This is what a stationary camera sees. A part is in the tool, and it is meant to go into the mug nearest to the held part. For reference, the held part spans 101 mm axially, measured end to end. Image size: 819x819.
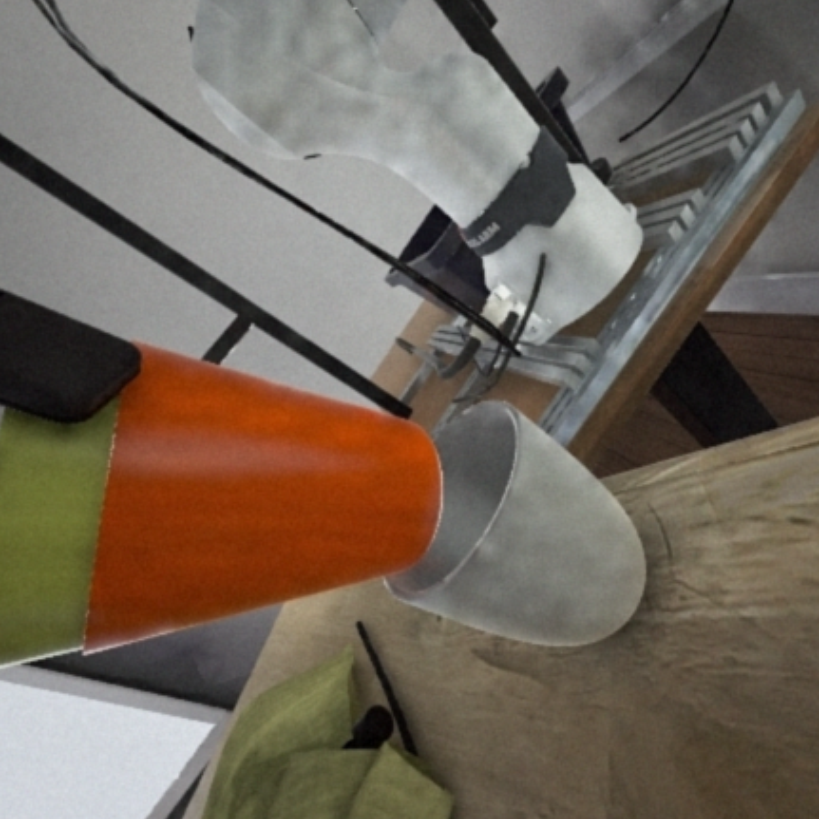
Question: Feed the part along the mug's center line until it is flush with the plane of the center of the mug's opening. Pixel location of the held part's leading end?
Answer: (432, 511)
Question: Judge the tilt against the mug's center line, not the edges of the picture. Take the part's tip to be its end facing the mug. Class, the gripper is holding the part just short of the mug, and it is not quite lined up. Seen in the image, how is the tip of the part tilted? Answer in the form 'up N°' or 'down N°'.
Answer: up 23°
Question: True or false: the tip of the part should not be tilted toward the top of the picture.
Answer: True
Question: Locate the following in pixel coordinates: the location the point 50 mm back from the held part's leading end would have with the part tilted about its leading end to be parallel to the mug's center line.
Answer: (282, 429)
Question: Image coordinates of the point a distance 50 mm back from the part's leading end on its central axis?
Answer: (265, 491)
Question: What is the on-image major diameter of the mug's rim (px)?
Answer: 210 px
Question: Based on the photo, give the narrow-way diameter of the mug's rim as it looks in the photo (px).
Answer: 93 px
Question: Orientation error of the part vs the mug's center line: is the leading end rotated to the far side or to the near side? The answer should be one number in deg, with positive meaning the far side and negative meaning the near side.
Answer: 14
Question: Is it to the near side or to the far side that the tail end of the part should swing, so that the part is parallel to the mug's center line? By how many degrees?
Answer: far side, 14°
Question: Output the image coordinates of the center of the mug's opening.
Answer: (442, 489)
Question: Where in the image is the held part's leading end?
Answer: (400, 493)
